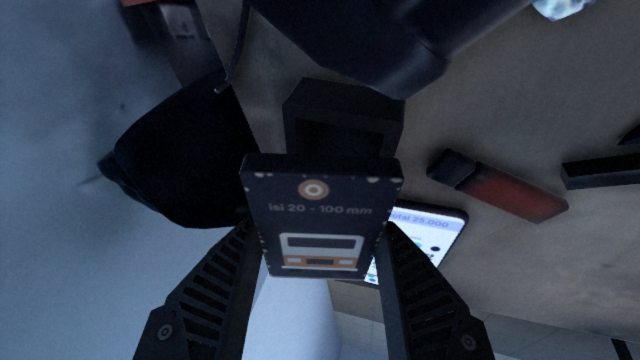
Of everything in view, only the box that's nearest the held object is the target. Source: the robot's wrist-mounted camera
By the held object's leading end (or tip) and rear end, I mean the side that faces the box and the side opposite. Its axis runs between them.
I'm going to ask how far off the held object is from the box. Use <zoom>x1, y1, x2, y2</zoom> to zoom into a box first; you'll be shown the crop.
<zoom>190, 30, 520, 360</zoom>
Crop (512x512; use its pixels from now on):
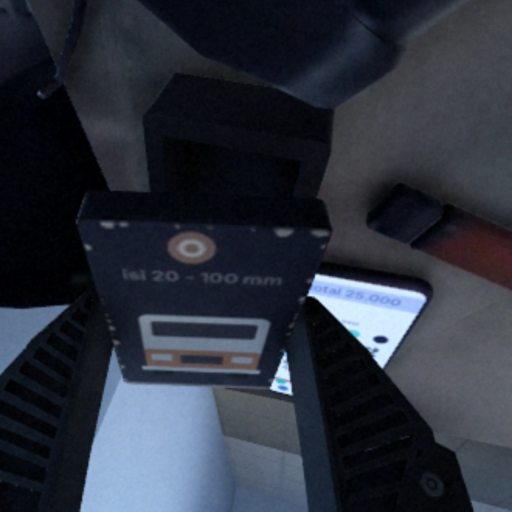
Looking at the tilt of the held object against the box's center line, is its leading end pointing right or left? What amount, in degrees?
Left, 14°
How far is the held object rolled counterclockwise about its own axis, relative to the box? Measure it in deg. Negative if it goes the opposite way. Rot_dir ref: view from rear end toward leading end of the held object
0
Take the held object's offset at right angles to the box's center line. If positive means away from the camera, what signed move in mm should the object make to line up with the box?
+2.5 mm
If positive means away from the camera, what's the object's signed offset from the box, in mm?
-2.5 mm
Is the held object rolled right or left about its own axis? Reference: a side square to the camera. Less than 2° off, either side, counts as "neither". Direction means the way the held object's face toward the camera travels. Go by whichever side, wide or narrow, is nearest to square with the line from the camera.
neither
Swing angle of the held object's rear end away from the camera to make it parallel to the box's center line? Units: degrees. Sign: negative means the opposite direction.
3
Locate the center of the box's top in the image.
[223, 232]
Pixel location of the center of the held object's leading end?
[200, 302]
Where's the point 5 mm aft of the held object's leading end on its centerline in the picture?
[200, 315]
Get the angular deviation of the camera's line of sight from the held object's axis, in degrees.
57°
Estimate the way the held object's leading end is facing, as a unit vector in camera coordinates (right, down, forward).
[0.03, -0.73, 0.68]
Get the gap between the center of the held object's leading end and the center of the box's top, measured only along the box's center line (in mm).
34.8 mm
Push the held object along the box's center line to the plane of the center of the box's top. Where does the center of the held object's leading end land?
[225, 228]
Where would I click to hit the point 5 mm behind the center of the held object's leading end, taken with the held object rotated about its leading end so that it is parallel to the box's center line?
[196, 315]
